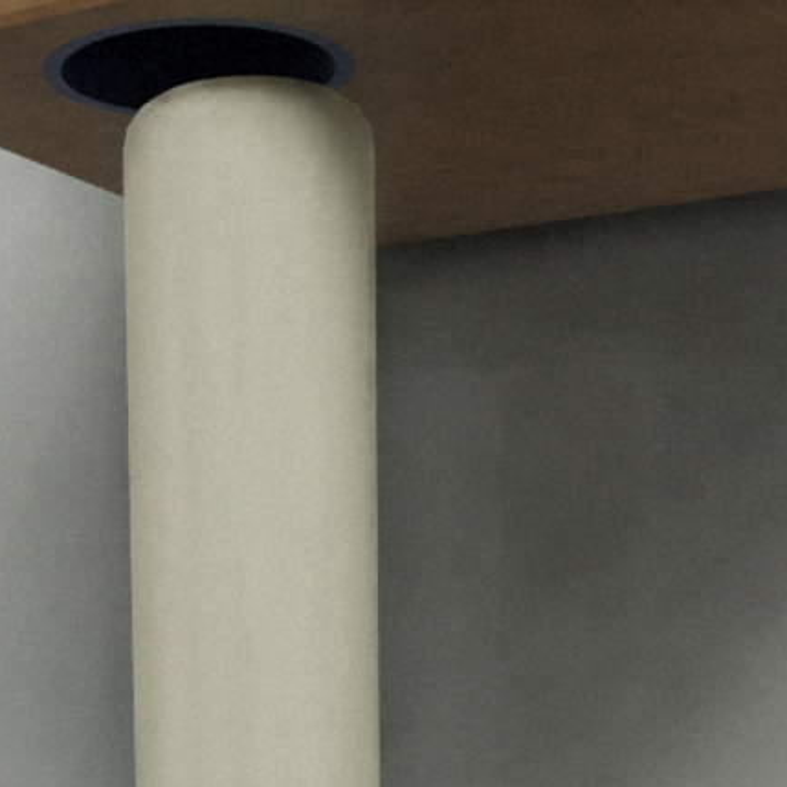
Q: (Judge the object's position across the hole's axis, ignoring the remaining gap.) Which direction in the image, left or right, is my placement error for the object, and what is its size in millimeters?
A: Right, 2.8 mm
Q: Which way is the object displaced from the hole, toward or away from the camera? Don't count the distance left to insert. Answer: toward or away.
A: toward
